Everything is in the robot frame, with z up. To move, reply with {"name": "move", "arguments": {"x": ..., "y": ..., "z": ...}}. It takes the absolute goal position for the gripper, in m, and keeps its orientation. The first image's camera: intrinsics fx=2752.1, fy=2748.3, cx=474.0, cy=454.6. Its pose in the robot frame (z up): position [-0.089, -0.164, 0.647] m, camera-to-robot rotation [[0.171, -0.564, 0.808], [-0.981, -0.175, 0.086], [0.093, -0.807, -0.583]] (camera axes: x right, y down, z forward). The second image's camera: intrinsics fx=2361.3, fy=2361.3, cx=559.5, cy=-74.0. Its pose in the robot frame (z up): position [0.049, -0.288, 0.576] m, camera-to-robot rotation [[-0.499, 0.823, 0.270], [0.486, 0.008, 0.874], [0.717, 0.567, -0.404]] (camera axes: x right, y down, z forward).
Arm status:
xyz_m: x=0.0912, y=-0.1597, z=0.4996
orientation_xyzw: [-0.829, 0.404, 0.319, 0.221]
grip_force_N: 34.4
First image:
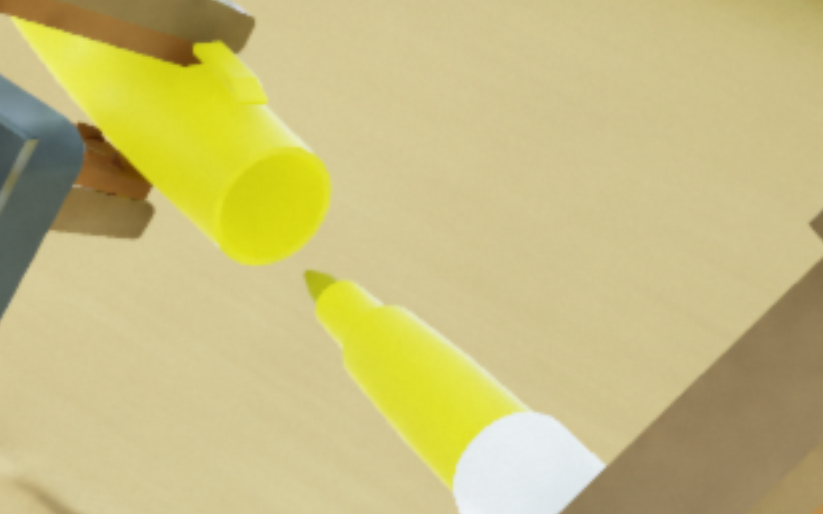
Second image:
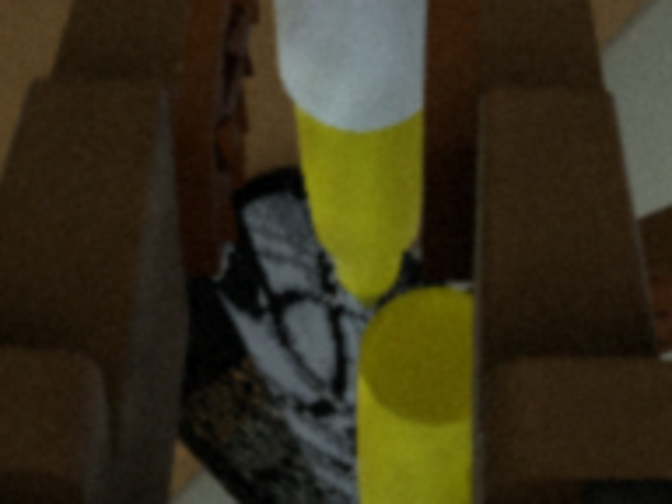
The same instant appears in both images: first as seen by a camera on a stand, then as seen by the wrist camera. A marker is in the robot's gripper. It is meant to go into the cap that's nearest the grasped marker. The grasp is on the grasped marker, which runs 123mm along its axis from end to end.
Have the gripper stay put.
{"name": "move", "arguments": {"x": 0.0912, "y": -0.1597, "z": 0.4996}}
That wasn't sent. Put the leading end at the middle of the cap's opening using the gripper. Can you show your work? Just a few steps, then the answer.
Now at x=0.0912, y=-0.1597, z=0.4996
Move by x=0.0015, y=0.0042, z=0.0061
x: 0.0912 + 0.0015 = 0.0927
y: -0.1597 + 0.0042 = -0.1555
z: 0.4996 + 0.0061 = 0.5057
Answer: {"name": "move", "arguments": {"x": 0.0927, "y": -0.1555, "z": 0.5057}}
